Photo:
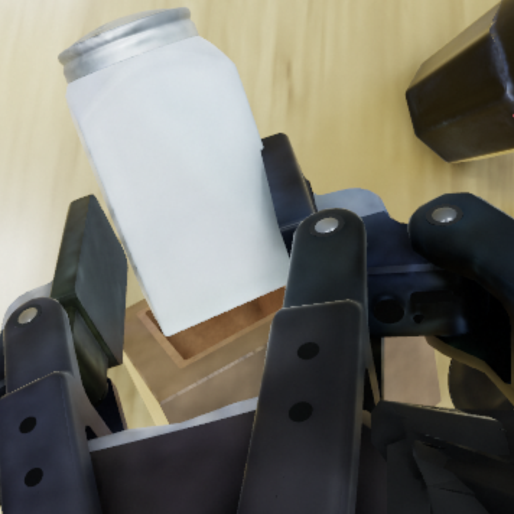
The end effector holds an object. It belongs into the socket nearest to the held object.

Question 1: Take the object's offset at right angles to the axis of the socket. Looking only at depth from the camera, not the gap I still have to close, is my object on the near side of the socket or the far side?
It's on the near side.
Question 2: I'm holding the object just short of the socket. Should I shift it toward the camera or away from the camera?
I should shift it away from the camera.
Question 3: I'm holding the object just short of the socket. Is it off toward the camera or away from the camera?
It's off toward the camera.
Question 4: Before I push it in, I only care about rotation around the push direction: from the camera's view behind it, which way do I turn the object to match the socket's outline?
Counterclockwise
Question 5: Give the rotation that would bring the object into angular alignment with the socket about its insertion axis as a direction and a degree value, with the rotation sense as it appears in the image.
anticlockwise 7 deg
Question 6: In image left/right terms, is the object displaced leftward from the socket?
No
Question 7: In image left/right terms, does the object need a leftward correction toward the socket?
Yes
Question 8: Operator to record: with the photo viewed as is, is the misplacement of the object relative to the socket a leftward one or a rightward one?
Rightward
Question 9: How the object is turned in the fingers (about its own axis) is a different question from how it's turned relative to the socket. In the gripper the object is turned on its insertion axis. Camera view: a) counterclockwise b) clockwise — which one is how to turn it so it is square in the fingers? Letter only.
b
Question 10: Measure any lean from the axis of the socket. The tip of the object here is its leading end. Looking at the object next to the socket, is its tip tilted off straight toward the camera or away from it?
Its tip is tilted off toward the camera.
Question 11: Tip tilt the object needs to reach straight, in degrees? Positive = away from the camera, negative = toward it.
+7°
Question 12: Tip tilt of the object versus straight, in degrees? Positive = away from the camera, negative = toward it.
-7°
